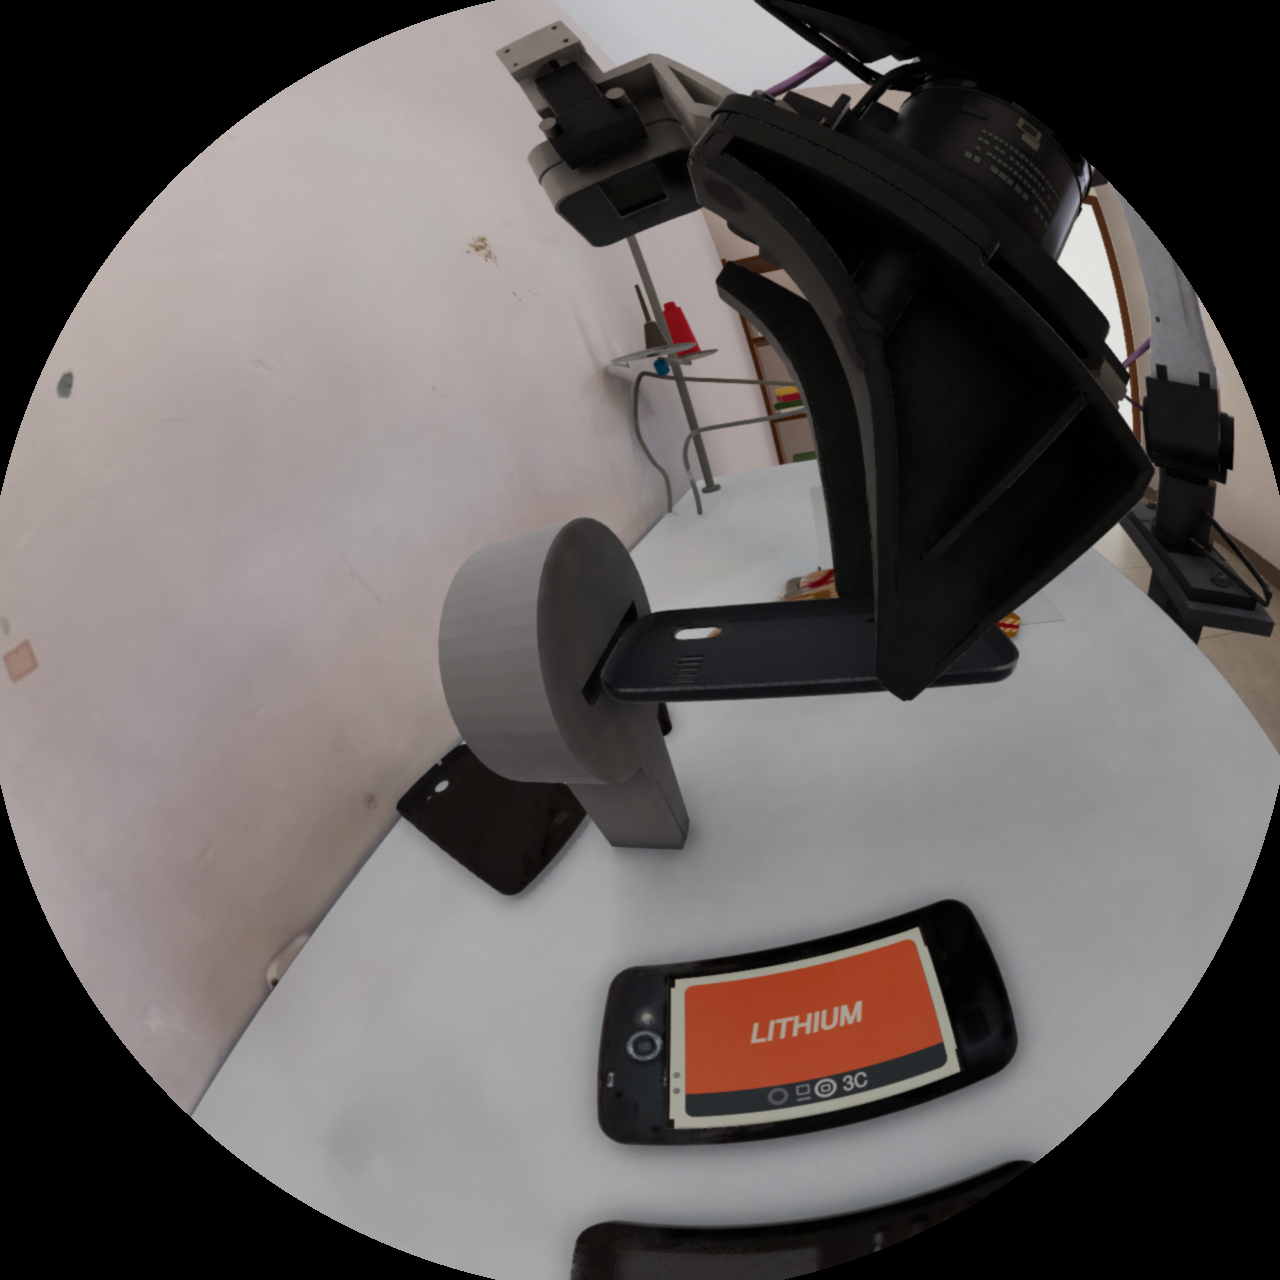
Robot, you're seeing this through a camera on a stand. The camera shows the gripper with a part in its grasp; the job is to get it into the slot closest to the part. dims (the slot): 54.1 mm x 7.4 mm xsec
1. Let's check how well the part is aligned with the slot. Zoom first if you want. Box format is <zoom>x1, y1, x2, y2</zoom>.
<zoom>540, 270, 1200, 930</zoom>
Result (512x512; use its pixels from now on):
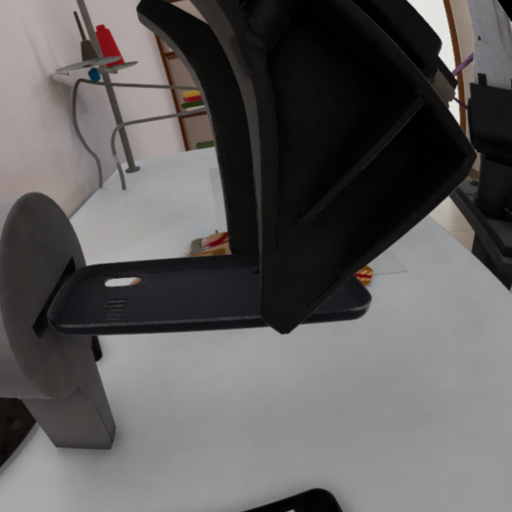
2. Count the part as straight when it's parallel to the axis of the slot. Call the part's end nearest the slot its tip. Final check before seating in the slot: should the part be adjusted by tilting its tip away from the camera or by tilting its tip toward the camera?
It should be adjusted by tilting its tip 4° away from the camera.
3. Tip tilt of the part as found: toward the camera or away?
As found, the tip is tilted 4° toward the camera.
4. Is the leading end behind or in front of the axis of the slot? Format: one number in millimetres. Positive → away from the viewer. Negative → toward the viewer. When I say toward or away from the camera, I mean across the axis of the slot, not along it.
-0.6
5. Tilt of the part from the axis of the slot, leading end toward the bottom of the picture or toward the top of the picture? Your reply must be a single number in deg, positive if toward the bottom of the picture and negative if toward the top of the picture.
-4
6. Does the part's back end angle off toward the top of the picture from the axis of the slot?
no
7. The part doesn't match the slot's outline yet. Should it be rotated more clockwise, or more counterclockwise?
It should be rotated more counterclockwise.
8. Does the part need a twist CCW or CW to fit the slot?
It needs a 5° twist CCW.
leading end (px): (59,297)
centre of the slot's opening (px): (58,293)
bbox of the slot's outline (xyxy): [34, 257, 75, 337]
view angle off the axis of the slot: 66°
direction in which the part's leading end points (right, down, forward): [-0.95, 0.06, 0.29]
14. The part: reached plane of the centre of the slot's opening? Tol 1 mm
yes
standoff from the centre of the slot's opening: 0.7 mm
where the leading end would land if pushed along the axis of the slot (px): (58,297)
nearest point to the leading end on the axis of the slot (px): (59,293)
